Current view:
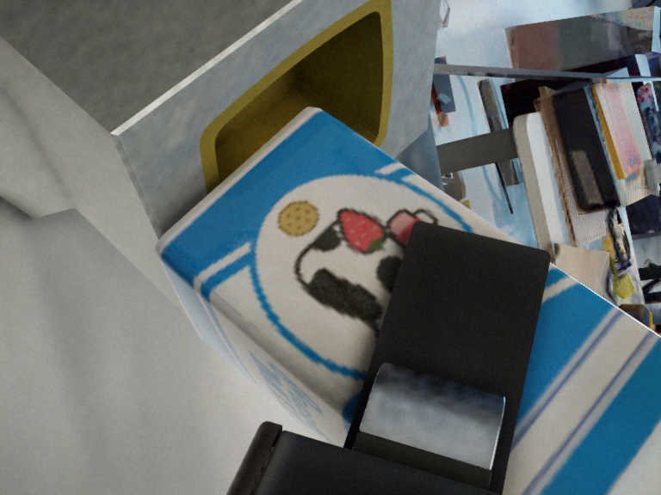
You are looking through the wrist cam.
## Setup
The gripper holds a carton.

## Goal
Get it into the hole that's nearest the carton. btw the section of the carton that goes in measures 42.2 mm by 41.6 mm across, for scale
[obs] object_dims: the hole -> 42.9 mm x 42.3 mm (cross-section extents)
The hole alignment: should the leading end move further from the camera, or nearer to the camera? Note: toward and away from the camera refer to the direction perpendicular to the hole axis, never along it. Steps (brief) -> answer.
Leading end at (248, 224), hole at (308, 138)
Gap along the axis ≈ 2.4 mm
Pushed straight in, it lands at (240, 216)
Its miss has a component of 3.2 px nearer to the camera
Scale that way ≈ 2.5 px/mm
Offset = 3.2 / 2.5 = 1.3 mm
So: further
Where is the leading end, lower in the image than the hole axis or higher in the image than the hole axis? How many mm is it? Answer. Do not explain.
lower, 20.0 mm
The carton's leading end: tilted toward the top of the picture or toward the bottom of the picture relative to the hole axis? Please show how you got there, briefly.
Leading end at (248, 224)
50 mm back along its center line: (458, 386)
If it were straight, that would be at (449, 397)
The difference has a component of 13.2 px toward the top of the picture
At about 5.95 px/mm, that's 13.2 / 5.95 = 2.2 mm
Its tail end leans asin(2.2 / 50) = 3° that way, so its leading end points toward the bottom of the picture
So: down
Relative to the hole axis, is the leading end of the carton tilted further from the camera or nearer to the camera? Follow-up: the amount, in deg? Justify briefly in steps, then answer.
If it were straight, the carton would be seen about 62° from end-on
It's seen about 63° from end-on
Its tail end leans 63 - 62 = 1° further from the camera, so its leading end points nearer to the camera
So: nearer, 1°
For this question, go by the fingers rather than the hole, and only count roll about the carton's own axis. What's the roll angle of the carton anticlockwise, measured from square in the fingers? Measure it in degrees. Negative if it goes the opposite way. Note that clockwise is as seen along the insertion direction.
-1
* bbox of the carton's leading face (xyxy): [145, 96, 324, 335]
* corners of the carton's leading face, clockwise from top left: (145, 243), (309, 96), (324, 209), (196, 335)
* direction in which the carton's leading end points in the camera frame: [-0.74, -0.56, 0.36]
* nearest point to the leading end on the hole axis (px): (317, 145)
